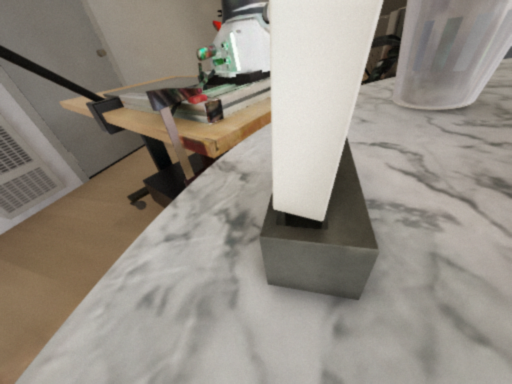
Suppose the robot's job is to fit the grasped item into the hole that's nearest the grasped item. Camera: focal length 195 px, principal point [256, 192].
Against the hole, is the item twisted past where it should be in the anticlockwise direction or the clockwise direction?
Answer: clockwise
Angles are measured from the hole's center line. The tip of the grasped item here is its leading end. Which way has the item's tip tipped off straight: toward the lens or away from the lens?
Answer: Away from the lens, by 6°.
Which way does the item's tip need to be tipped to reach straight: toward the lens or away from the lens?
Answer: Toward the lens, by 6°.
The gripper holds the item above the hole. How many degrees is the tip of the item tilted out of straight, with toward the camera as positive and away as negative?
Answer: -6°
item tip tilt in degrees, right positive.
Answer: -4
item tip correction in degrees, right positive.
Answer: 4
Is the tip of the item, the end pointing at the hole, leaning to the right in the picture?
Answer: No
